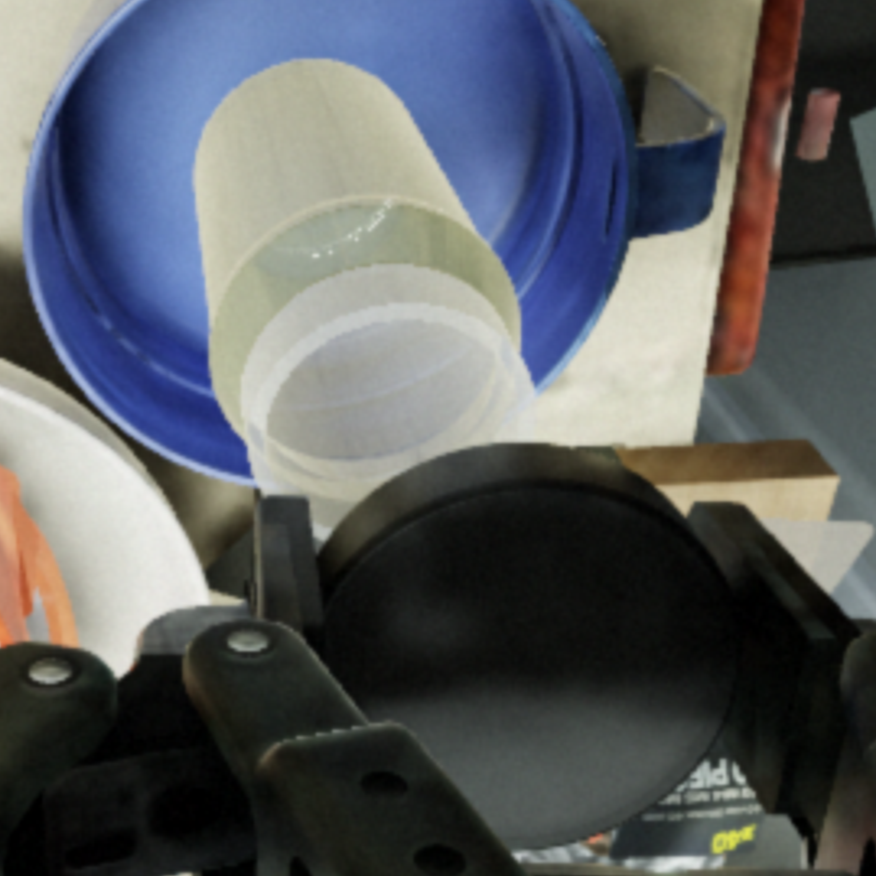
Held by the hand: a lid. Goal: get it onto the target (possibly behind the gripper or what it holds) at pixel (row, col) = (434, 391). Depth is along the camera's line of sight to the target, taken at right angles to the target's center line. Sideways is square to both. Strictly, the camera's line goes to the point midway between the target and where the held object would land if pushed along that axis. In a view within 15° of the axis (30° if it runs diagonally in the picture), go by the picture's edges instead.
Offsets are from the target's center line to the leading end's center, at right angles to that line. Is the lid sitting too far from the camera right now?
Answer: Yes
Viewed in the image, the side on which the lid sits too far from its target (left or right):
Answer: Right
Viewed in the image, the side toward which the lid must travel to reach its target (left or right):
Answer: Left
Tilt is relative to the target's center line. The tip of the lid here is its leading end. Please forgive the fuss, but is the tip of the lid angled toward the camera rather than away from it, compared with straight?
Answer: No
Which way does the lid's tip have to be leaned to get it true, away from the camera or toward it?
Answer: Toward
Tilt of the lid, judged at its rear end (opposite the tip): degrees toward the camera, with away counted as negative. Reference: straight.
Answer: 11.3°
